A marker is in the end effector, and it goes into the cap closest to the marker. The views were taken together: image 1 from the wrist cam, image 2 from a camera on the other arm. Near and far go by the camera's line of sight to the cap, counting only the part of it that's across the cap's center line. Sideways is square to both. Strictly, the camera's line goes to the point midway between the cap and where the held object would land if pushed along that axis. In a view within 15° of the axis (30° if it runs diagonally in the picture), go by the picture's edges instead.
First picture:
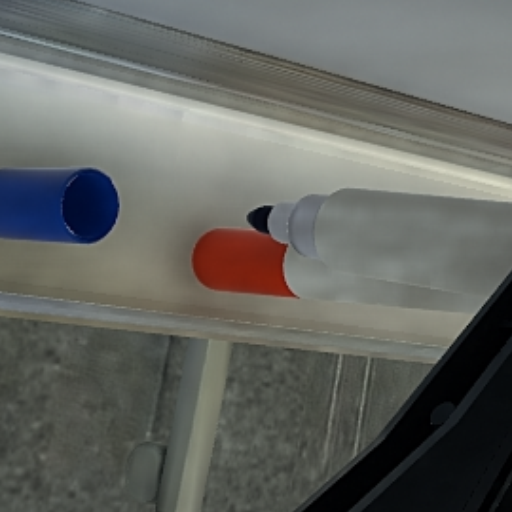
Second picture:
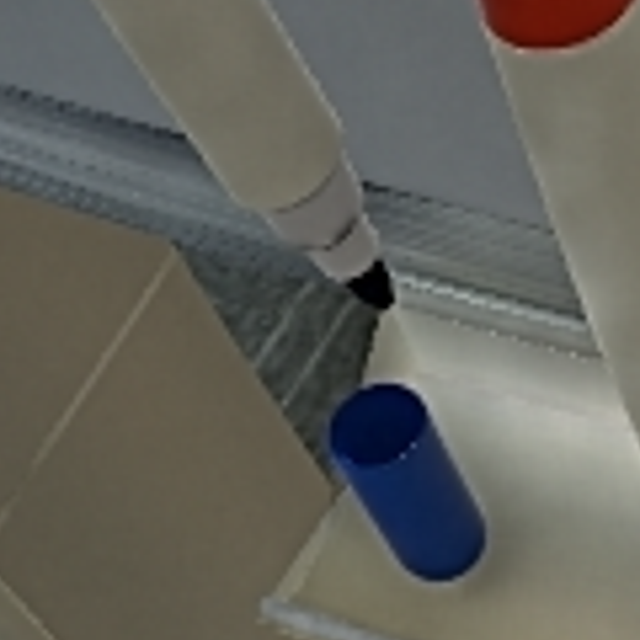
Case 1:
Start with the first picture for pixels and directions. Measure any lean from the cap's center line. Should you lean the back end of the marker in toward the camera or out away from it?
away

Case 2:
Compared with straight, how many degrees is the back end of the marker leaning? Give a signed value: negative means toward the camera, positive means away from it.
-5°

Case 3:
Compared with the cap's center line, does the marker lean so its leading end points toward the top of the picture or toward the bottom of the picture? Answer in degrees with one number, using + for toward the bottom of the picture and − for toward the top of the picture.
-2

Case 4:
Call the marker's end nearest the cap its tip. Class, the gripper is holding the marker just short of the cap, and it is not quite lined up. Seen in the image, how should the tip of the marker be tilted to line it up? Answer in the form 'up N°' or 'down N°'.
down 2°

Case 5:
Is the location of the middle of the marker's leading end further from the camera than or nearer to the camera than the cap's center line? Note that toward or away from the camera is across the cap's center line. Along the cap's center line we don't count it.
Further

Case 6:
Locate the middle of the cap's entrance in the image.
(89, 205)

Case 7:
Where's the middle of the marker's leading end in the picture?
(250, 217)

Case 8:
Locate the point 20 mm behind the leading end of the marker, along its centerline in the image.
(344, 230)

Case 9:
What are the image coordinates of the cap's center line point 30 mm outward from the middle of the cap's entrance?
(231, 215)

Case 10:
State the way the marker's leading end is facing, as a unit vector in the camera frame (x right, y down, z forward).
[-0.68, -0.04, 0.74]

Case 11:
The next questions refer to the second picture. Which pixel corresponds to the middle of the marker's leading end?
(386, 305)

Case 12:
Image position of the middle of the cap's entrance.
(376, 426)

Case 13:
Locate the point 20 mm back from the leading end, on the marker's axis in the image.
(286, 161)

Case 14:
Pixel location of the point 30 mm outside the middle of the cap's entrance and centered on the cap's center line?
(265, 235)

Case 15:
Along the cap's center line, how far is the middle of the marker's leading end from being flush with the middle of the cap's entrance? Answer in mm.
22.7 mm

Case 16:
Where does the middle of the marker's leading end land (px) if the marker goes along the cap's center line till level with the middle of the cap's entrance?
(464, 445)

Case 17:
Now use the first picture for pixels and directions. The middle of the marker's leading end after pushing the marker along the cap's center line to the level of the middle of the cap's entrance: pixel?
(145, 210)

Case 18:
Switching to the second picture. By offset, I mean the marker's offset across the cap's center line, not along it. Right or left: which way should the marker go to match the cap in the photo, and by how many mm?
Left, 6.5 mm

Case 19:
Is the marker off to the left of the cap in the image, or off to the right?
It's off to the right.
